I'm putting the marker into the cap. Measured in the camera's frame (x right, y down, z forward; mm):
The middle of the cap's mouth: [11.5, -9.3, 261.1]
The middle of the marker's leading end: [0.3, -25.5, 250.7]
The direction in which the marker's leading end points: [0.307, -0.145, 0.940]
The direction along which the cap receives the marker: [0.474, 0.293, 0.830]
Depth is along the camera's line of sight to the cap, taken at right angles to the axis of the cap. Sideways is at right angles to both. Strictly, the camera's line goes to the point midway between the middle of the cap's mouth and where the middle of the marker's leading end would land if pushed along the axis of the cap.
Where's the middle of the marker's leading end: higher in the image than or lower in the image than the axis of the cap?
Higher
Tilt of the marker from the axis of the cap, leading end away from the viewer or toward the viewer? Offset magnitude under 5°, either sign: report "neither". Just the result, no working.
Away
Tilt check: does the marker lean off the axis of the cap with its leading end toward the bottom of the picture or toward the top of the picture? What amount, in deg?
13.8° up
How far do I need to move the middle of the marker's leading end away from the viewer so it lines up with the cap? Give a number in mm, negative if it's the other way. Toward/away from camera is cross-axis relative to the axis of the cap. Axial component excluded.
-10.0
